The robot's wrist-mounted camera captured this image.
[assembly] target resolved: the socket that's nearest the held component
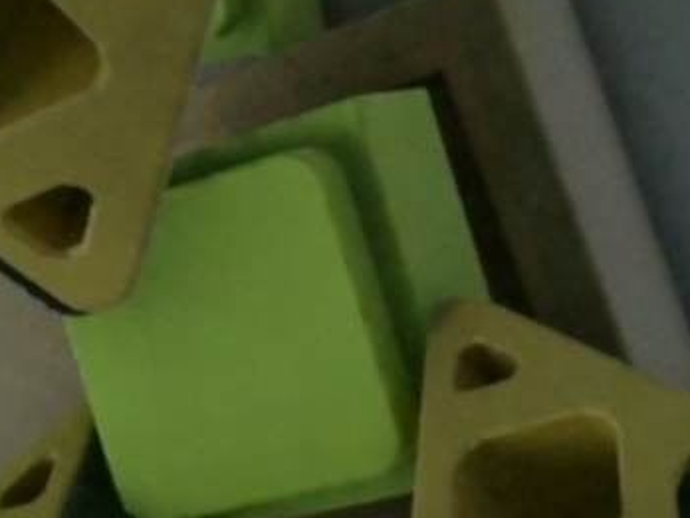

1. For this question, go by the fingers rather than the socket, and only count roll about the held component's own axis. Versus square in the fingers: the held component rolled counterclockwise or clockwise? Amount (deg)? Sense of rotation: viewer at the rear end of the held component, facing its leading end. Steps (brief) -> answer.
Across its leading end, its midline runs from (273, 138) to (371, 458)
Square in the fingers, that would run from (270, 139) to (374, 457)
So it's rolled about 1° clockwise
So: 1° clockwise
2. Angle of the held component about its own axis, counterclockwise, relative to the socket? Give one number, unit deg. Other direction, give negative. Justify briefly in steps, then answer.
Across its leading end, its midline runs from (273, 138) to (371, 458)
Matched to the socket, that would run from (268, 140) to (376, 456)
So it's rolled about 2° clockwise
So: -2
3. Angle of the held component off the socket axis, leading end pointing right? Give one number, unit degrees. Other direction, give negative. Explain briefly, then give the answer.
Leading end at (322, 298)
20 mm back along its center line: (235, 338)
If it were straight, that would be at (246, 357)
The difference has a component of 11.3 px left
At about 11.29 px/mm, that's 11.3 / 11.29 = 1.0 mm
Its rear end leans asin(1.0 / 20) = 3° that way, so its leading end points right
So: 3
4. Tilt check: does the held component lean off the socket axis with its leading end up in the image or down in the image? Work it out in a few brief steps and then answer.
Leading end at (322, 298)
20 mm back along its center line: (235, 338)
If it were straight, that would be at (246, 357)
The difference has a component of 17.6 px up in the image
At about 11.58 px/mm, that's 17.6 / 11.58 = 1.5 mm
Its rear end leans asin(1.5 / 20) = 4° that way, so its leading end points down in the image
So: down
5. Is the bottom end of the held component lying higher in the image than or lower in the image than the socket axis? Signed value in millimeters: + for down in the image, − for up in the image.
0.0
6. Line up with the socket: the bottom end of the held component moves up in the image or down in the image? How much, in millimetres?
0.0 mm
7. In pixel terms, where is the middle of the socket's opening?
(352, 274)
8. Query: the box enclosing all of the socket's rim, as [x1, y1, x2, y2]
[160, 68, 558, 460]
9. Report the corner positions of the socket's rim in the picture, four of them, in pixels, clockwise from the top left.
(160, 175), (442, 68), (558, 380), (271, 460)
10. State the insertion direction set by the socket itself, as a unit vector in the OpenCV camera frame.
[0.35, -0.20, 0.91]
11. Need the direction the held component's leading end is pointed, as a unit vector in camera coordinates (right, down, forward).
[0.40, -0.13, 0.91]
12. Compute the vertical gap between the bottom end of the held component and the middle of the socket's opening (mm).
10.0
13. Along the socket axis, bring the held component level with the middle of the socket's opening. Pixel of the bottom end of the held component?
(353, 274)
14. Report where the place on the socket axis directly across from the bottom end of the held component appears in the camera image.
(321, 298)
